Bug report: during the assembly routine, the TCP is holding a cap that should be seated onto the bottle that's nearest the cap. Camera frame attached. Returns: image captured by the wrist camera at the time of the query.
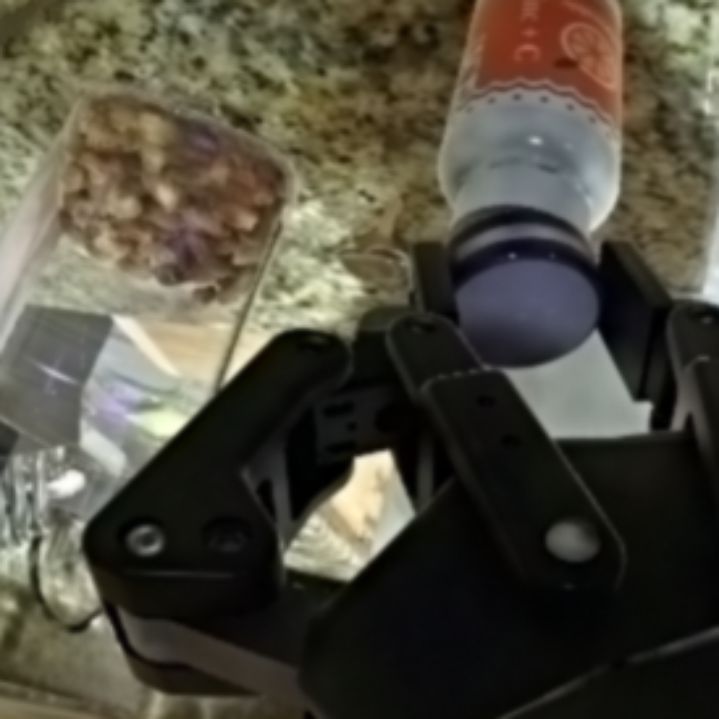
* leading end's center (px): (514, 273)
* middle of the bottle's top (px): (517, 251)
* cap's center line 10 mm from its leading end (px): (519, 302)
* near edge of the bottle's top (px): (524, 205)
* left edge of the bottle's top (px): (447, 240)
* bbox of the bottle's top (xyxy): [447, 205, 587, 290]
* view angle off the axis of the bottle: 54°
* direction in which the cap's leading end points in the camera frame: [0.04, -0.67, 0.74]
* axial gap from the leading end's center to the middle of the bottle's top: 8 mm
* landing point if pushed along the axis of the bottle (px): (519, 246)
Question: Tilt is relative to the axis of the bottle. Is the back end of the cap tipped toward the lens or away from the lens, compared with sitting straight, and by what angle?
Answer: Toward the lens, 13°
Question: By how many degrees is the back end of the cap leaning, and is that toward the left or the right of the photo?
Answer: 13°, toward the right.
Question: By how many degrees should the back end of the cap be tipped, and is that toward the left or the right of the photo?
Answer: 13°, toward the left.
